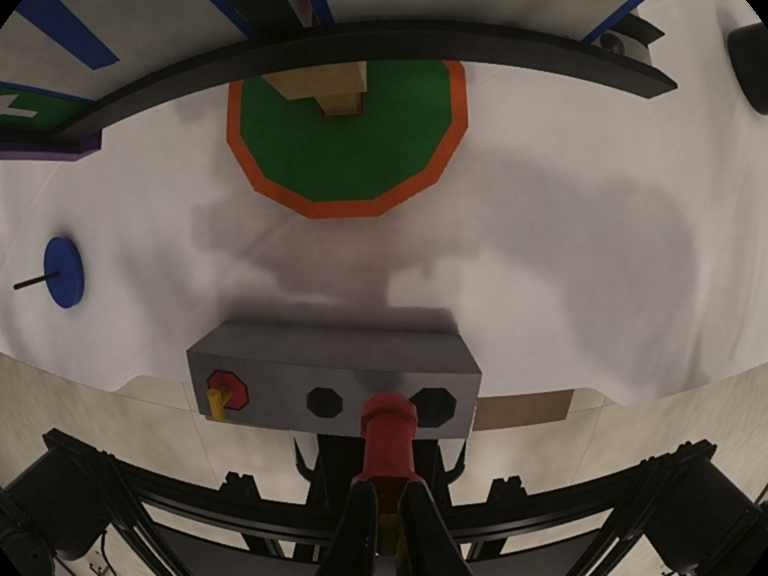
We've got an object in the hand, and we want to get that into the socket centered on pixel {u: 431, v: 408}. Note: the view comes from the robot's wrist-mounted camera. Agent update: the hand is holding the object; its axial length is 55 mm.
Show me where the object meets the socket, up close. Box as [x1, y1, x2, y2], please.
[230, 266, 540, 576]
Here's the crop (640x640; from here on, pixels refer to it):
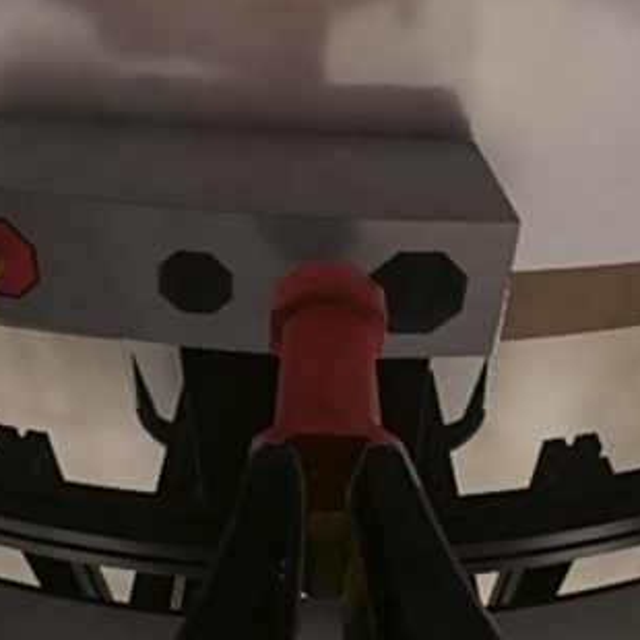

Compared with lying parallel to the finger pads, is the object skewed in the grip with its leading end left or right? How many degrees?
right, 1°

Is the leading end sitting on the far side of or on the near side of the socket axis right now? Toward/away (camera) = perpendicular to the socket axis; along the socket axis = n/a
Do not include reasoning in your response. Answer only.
near side

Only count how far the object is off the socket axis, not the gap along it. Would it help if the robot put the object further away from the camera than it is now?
Yes
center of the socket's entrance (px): (415, 294)
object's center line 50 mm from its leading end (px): (325, 544)
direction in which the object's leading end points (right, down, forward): [0.01, -0.24, 0.97]
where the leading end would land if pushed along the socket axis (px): (326, 249)
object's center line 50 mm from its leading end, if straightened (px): (330, 542)
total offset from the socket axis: 21.9 mm
